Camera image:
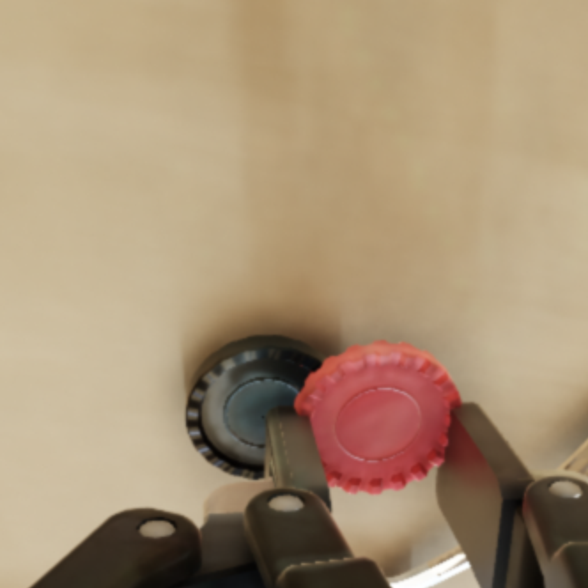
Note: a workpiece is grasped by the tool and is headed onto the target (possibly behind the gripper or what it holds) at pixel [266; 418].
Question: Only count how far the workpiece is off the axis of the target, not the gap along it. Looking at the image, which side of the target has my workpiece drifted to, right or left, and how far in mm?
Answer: Right, 21 mm

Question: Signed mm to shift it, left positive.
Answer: 21 mm

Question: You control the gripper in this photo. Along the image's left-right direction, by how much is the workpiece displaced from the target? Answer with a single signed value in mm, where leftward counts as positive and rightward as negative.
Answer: -21 mm
